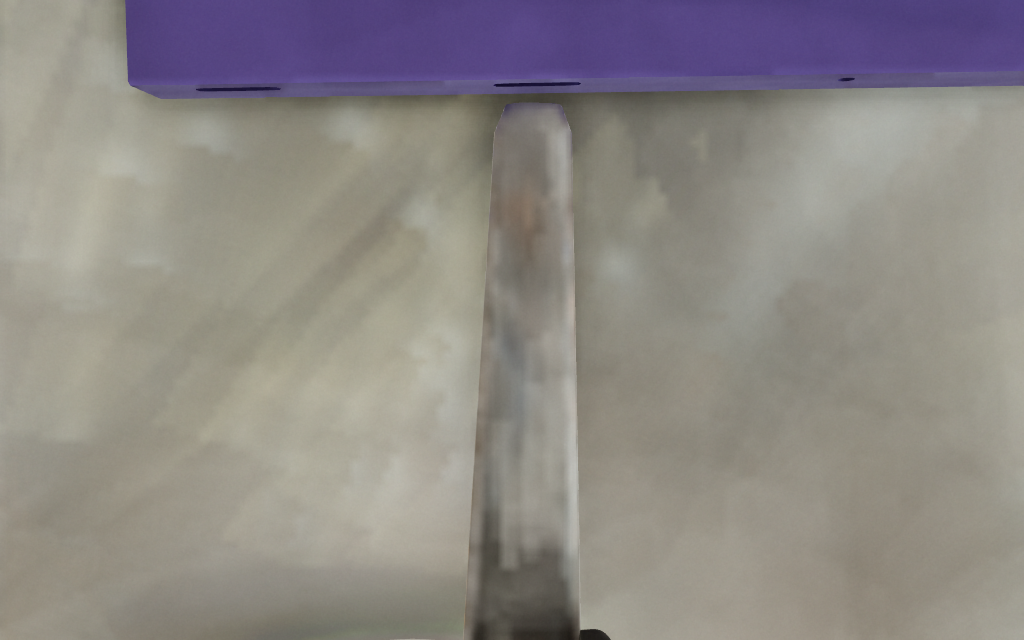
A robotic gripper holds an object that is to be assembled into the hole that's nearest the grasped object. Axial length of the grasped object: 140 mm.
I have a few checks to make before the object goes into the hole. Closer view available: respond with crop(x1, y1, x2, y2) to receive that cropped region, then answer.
crop(310, 40, 670, 400)
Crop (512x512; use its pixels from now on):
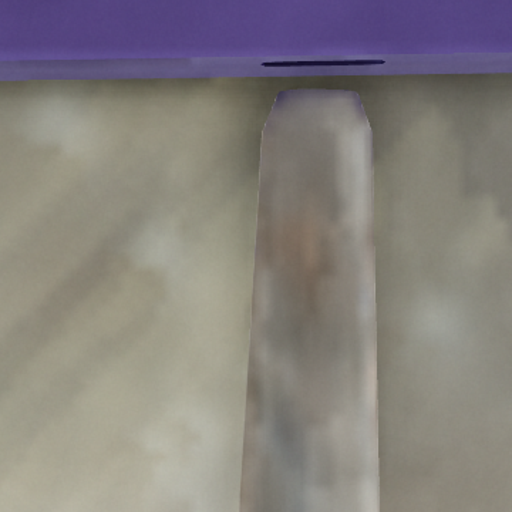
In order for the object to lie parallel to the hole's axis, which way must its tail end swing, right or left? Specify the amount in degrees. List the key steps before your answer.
Leading end at (317, 91)
30 mm back along its center line: (311, 389)
If it were straight, that would be at (319, 391)
The difference has a component of 7.5 px left
At about 10.11 px/mm, that's 7.5 / 10.11 = 0.7 mm
Its tail end leans asin(0.7 / 30) = 1° that way, so its leading end points right
Final answer: Right, 1°
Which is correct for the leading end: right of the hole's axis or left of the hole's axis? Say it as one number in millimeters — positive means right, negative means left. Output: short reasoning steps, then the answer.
Leading end at (317, 91), hole at (322, 63)
Gap along the axis ≈ 2.4 mm
Pushed straight in, it lands at (317, 66)
Its miss has a component of 5.1 px left
Scale that way ≈ 10.11 px/mm
Offset = 5.1 / 10.11 = 0.5 mm
Final answer: -0.5
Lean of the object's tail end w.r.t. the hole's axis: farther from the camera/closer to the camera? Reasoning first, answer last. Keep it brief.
If it were straight, the object would be seen about 79° from end-on
It's seen about 69° from end-on
Its tail end leans 79 - 69 = 10° closer to the camera, so its leading end points farther from the camera
Final answer: Closer
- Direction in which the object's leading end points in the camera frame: [0.02, -0.99, 0.13]
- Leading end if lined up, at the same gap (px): (323, 88)
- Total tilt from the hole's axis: 11°
